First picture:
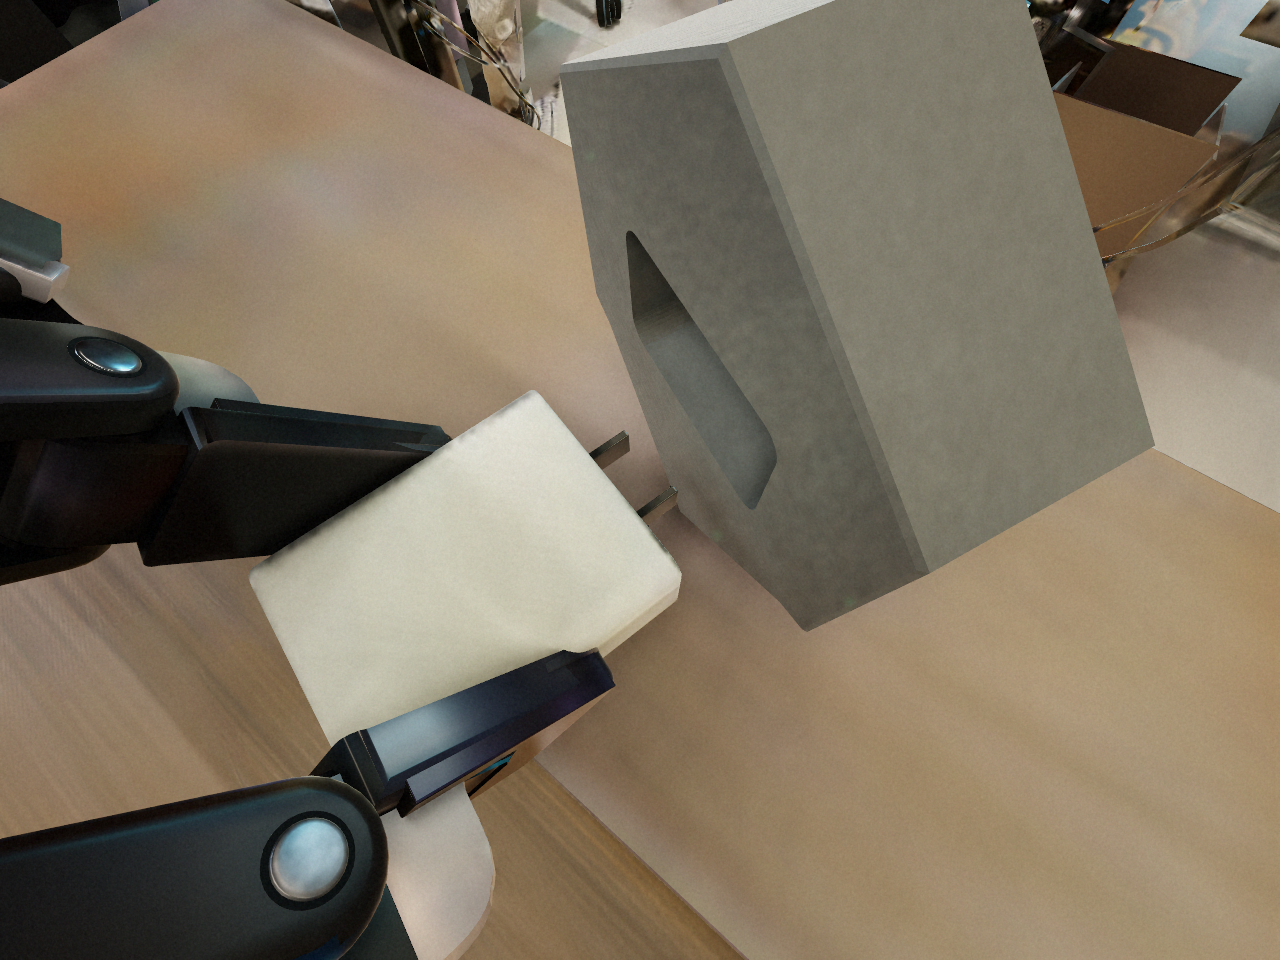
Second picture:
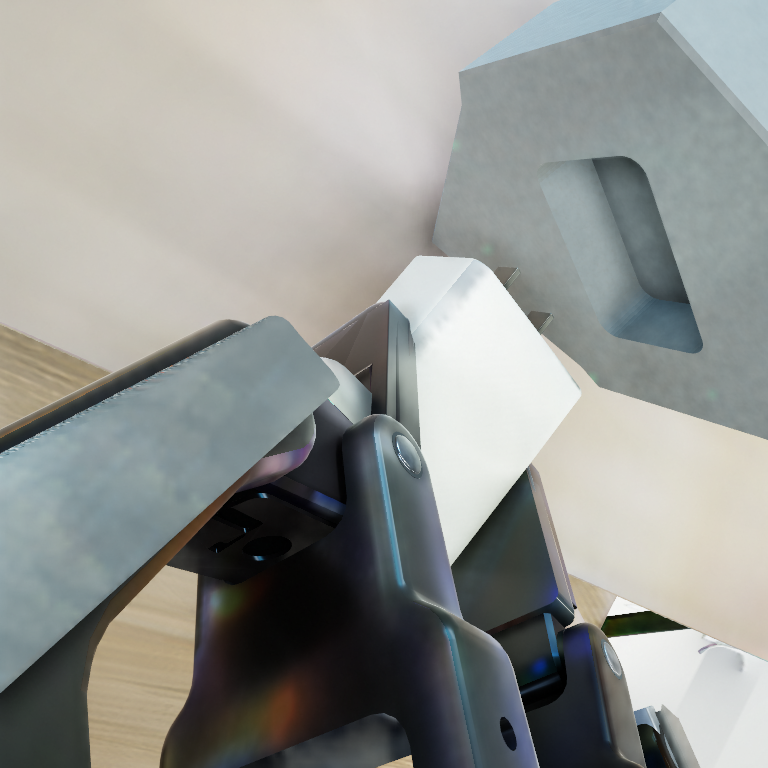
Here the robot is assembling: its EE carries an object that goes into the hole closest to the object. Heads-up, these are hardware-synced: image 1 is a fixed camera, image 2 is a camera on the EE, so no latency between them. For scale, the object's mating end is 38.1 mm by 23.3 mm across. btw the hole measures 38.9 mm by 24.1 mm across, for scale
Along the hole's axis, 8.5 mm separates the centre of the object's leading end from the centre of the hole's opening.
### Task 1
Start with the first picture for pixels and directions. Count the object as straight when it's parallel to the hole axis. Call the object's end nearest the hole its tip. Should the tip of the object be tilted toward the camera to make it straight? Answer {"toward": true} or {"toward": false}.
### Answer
{"toward": true}

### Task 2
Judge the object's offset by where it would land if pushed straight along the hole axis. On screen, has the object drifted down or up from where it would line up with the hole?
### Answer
Down

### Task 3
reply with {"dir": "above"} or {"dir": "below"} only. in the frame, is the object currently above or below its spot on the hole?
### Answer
{"dir": "below"}

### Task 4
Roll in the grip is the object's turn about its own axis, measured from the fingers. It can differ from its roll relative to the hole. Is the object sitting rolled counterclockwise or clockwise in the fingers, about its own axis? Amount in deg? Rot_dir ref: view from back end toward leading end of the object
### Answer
Clockwise, 2 degrees

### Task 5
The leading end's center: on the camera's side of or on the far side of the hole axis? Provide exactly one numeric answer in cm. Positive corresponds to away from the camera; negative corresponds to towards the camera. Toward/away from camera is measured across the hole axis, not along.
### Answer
1.46

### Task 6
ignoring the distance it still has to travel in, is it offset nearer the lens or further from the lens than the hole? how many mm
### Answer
further from the lens, 14.6 mm

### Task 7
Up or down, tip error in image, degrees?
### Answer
Up 9°

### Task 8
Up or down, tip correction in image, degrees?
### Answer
Down 9°

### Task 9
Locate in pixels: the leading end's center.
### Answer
(650, 466)

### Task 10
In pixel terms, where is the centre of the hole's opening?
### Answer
(691, 376)

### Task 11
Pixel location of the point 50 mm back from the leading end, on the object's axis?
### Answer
(382, 658)

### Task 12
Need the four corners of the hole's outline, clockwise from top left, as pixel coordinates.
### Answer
(624, 218), (782, 450), (751, 517), (633, 328)

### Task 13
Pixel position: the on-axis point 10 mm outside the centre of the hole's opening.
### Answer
(628, 405)

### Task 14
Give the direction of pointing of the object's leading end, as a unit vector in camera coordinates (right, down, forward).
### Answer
[0.79, -0.57, 0.23]

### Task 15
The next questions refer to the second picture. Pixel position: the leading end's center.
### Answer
(526, 291)

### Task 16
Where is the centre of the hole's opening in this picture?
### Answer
(619, 259)

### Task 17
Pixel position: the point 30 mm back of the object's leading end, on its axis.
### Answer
(433, 409)

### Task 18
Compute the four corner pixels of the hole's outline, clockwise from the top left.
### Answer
(530, 163), (639, 154), (708, 357), (603, 334)

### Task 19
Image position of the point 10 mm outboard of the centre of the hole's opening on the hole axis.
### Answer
(580, 293)

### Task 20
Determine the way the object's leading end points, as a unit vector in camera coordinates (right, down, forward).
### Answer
[0.62, -0.76, 0.18]

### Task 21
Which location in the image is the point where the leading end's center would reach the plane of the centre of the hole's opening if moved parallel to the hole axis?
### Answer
(556, 265)

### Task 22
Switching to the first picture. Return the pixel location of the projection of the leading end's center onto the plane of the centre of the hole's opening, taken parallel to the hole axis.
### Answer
(695, 444)
